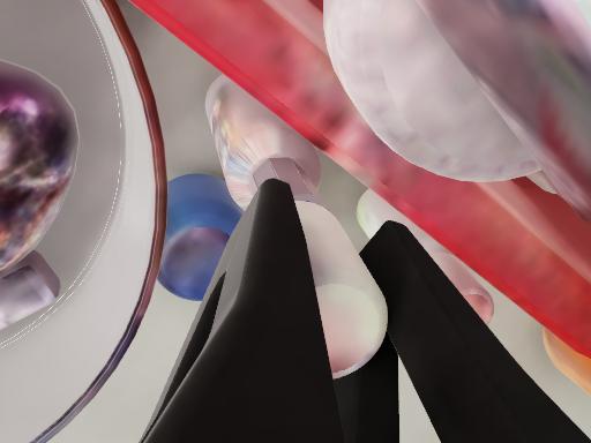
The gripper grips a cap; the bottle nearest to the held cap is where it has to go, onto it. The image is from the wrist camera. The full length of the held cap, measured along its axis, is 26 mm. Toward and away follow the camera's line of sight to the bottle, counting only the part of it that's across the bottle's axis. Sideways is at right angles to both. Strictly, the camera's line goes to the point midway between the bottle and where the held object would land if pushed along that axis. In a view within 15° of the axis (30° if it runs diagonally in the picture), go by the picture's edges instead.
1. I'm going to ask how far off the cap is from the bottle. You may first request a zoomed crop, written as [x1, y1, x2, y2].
[150, 80, 470, 400]
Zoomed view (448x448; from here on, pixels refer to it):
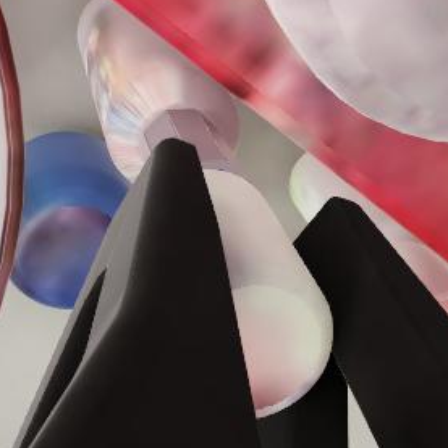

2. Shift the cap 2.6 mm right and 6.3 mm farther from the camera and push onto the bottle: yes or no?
Yes. It's already straight, so go ahead.

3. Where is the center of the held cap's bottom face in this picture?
(199, 232)

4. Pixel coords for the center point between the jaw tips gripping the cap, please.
(236, 207)

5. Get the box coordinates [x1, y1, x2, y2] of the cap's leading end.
[127, 165, 270, 295]

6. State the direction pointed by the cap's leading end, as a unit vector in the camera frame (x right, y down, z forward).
[-0.18, -0.39, 0.90]

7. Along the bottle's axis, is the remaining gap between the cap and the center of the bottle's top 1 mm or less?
No

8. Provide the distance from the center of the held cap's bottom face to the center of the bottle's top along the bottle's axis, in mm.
19.7 mm

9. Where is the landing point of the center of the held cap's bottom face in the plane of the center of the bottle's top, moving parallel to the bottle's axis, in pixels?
(172, 170)

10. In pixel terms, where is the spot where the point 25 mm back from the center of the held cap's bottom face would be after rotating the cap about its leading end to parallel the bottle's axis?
(249, 345)
